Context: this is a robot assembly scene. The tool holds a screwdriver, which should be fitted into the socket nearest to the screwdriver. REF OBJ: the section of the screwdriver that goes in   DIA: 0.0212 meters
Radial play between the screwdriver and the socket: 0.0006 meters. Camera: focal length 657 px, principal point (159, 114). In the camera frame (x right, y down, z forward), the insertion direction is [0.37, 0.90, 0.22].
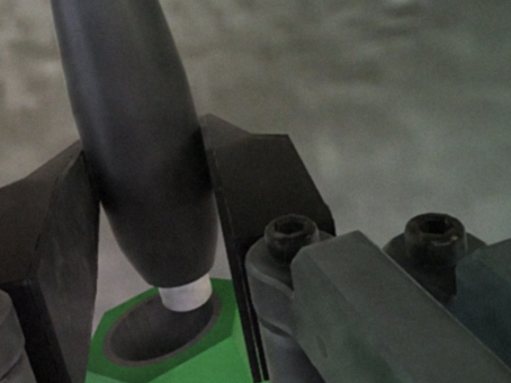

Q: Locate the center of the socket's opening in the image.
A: (161, 323)
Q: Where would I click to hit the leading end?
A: (187, 296)
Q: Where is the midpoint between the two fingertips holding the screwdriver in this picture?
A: (148, 138)
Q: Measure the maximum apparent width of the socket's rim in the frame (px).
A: 113 px
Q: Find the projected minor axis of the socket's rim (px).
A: 56 px
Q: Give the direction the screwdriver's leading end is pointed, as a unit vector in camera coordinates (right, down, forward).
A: [0.25, 0.91, 0.32]
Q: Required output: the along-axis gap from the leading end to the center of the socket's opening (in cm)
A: 0.30 cm
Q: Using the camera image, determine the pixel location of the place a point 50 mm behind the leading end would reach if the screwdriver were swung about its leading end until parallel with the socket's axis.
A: (91, 68)
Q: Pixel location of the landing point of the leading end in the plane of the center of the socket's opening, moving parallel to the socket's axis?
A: (192, 309)
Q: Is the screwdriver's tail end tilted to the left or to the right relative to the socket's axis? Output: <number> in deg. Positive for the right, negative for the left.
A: 6
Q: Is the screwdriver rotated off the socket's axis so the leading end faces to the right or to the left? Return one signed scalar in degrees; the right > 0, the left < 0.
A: -6
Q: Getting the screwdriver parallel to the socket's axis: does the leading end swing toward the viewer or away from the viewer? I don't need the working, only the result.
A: toward
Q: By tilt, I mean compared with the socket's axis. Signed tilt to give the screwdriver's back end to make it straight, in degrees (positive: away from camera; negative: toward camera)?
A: +7°
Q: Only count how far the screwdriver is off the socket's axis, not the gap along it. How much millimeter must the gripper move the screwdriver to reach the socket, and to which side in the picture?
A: 7.0 mm to the left
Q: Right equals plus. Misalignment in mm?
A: 7.0 mm
